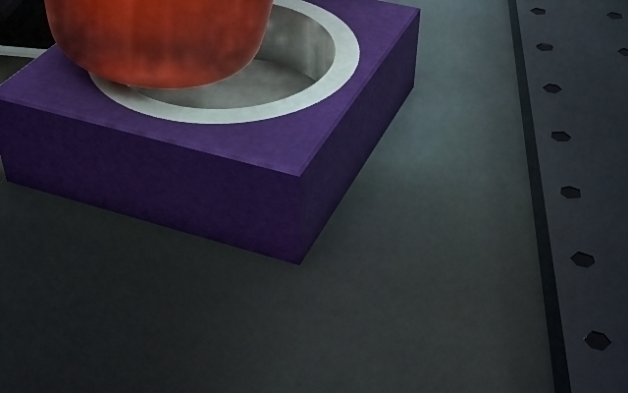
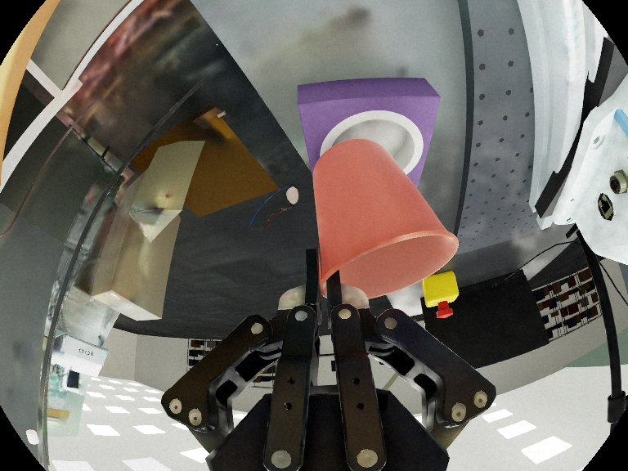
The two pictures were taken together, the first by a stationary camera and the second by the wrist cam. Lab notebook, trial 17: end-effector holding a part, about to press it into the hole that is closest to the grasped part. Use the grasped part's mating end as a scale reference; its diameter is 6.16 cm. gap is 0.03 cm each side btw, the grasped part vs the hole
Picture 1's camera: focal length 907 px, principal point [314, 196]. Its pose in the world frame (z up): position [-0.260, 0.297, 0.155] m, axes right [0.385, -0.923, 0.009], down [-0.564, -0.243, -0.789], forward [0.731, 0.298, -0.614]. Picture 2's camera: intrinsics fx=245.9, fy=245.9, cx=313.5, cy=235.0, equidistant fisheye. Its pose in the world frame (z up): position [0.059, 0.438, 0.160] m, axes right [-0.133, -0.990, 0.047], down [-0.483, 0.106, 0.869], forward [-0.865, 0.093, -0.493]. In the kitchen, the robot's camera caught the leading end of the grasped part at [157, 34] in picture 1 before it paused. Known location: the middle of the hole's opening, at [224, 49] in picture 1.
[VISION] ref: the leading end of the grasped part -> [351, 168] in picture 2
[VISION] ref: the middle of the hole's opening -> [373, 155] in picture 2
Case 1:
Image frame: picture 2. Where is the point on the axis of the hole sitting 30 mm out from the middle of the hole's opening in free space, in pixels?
[382, 186]

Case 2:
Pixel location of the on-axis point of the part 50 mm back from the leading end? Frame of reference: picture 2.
[374, 225]

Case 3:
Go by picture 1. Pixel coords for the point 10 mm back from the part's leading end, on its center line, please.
[159, 2]

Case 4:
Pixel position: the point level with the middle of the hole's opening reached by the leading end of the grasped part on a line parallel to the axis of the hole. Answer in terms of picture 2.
[350, 164]

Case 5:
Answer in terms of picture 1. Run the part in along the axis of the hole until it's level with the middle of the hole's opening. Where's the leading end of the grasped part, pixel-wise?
[159, 49]

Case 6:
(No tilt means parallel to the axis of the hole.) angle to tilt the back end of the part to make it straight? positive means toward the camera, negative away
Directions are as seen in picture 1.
-3°

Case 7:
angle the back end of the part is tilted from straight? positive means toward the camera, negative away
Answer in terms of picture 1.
+3°

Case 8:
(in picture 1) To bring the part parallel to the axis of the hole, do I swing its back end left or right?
left

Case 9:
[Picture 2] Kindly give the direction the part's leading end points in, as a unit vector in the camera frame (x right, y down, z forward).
[-0.19, -0.83, 0.52]

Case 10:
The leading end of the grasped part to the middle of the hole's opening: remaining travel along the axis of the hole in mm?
5 mm
